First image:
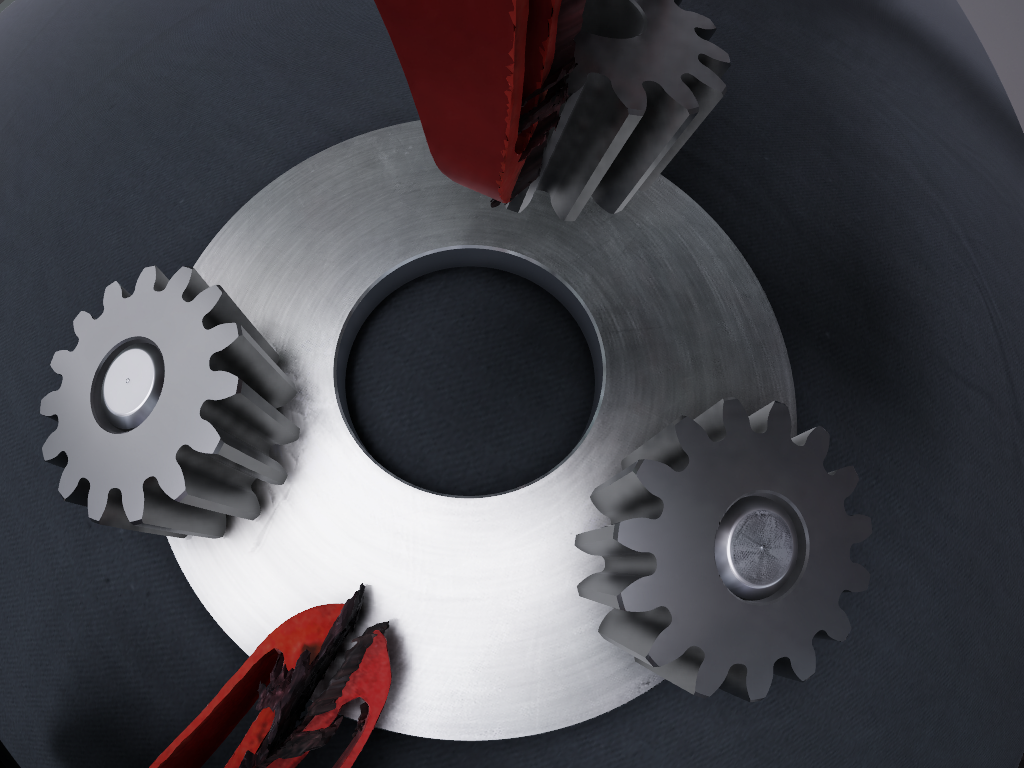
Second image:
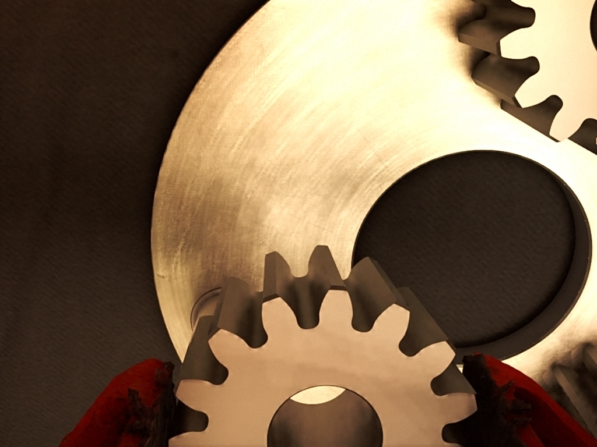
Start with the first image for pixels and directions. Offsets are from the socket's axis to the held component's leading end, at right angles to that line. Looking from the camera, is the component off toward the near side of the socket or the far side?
Far side
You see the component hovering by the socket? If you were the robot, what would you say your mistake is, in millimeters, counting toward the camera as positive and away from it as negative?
-33 mm
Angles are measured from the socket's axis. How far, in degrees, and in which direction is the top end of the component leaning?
8.6° to the right
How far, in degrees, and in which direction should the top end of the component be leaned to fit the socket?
8.6° to the left
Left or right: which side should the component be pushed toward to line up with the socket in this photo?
left
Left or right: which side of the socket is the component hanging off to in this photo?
right
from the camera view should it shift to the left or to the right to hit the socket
to the left
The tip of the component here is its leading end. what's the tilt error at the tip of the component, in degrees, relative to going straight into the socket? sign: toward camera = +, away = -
-7.0°
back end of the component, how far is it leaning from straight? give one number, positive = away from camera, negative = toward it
-7.0°
